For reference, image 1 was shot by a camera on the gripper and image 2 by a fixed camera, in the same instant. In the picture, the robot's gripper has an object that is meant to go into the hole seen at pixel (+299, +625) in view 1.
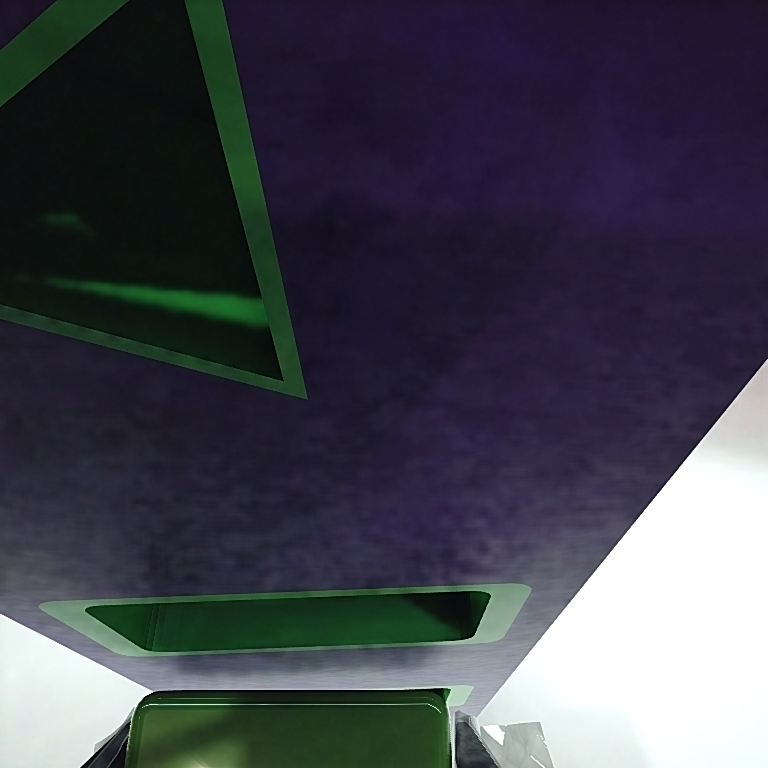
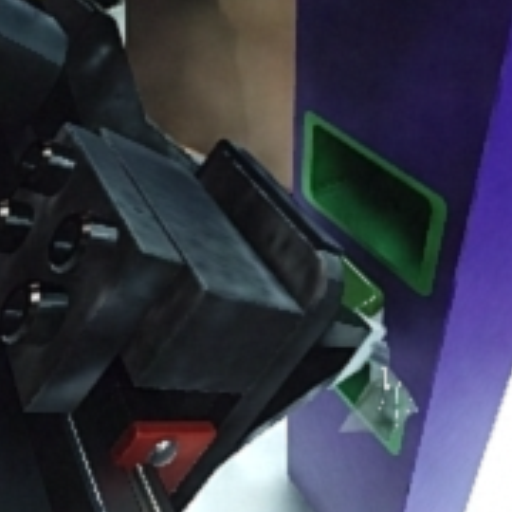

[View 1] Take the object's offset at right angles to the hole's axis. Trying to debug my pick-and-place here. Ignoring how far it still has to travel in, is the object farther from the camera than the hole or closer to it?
Farther
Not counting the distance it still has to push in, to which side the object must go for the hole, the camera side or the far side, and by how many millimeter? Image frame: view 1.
To the camera side, 24 mm.
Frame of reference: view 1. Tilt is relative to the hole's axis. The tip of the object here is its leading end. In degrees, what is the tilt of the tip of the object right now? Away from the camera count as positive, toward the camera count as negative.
-9°
